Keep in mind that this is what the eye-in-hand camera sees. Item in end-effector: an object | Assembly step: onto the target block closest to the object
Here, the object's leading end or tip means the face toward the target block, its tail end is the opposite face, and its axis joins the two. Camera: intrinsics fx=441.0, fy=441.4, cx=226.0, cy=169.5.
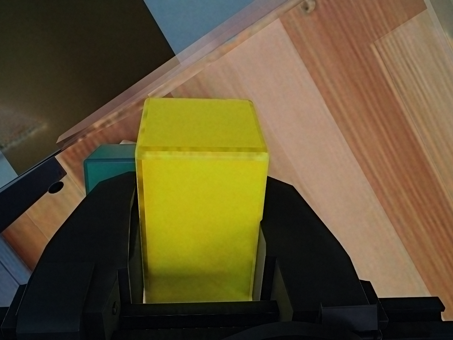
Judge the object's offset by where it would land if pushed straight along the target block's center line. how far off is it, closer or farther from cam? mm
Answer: closer, 16.9 mm

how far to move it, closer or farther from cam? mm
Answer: farther, 16.9 mm

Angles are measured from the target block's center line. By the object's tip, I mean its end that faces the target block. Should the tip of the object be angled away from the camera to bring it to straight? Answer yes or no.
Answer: yes

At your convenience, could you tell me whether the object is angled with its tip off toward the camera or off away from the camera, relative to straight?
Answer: Toward

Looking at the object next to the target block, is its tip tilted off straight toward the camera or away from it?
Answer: Its tip is tilted off toward the camera.

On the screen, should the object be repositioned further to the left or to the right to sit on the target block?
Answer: It should be repositioned further to the left.

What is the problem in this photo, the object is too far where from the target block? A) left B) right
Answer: B

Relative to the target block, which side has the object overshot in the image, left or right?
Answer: Right

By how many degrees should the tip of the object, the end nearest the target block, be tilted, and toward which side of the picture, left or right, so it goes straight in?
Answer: 5.1° to the right

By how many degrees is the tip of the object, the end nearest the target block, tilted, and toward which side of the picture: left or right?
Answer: 5.1° to the left

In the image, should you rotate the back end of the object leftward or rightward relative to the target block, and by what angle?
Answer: Leftward, 5.1°
